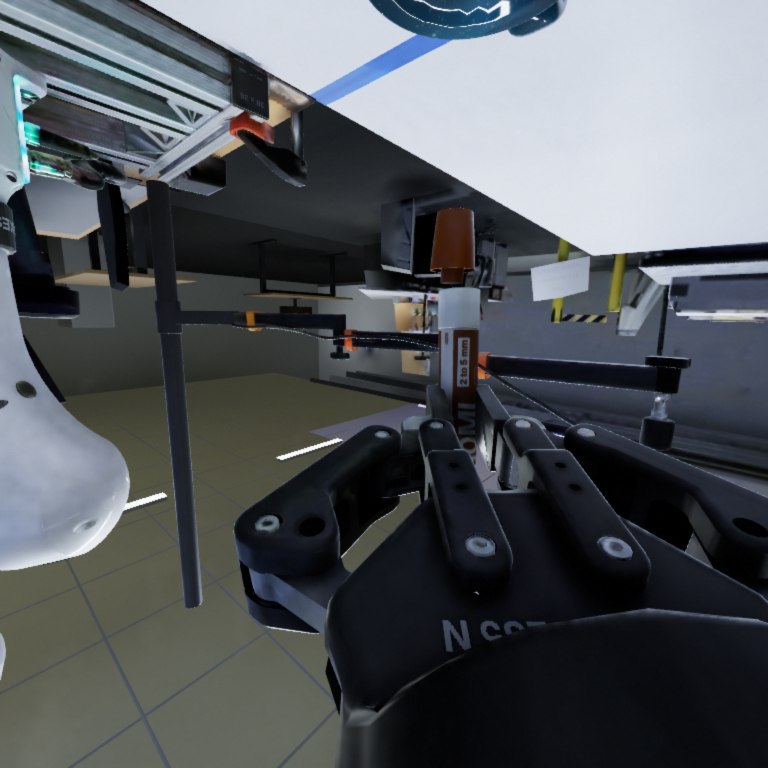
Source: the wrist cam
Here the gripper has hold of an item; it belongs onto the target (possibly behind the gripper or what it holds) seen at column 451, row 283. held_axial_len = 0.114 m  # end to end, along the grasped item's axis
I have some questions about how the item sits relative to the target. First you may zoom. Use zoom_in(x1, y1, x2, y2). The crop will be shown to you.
zoom_in(400, 240, 500, 340)
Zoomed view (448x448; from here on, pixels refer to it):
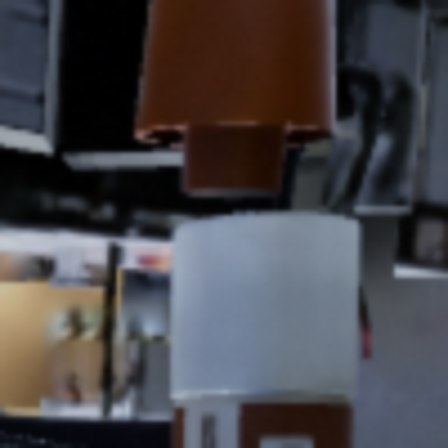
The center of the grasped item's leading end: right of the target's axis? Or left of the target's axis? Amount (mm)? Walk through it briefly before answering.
Leading end at (265, 226), target at (231, 193)
Gap along the axis ≈ 2.7 mm
Pushed straight on, it lands at (266, 198)
Its miss has a component of 35.6 px right
Scale that way ≈ 10.63 px/mm
Offset = 35.6 / 10.63 = 3.3 mm
=> 3.3 mm right
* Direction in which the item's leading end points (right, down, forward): [0.00, -1.00, -0.09]
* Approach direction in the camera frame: [0.02, -0.98, -0.18]
